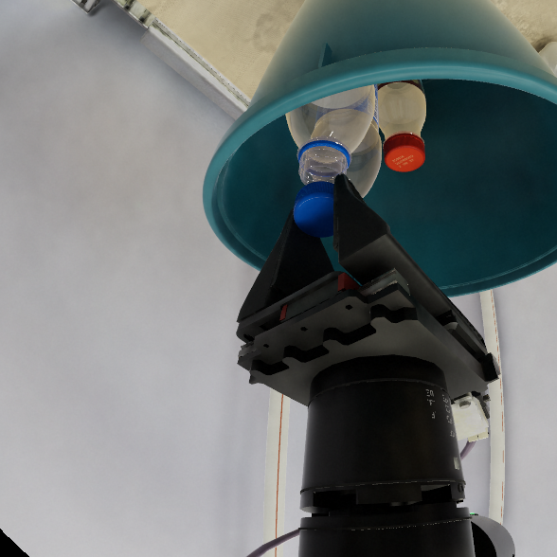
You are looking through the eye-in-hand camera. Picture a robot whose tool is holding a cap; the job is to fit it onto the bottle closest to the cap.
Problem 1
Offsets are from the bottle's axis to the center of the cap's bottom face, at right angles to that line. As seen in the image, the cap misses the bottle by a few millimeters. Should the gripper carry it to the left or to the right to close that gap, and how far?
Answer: To the left, 1 mm
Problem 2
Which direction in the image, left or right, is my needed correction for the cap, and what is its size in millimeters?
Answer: Left, 1 mm
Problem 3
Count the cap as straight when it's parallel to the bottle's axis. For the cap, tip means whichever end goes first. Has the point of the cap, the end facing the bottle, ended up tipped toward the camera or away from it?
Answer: Away from it
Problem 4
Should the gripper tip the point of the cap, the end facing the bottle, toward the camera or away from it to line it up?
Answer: Toward the camera
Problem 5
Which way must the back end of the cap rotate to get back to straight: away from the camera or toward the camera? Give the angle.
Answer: Away from the camera, 23°
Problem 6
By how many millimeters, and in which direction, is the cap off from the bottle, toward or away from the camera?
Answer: 8 mm away from the camera
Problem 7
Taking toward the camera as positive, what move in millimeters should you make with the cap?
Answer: 8 mm
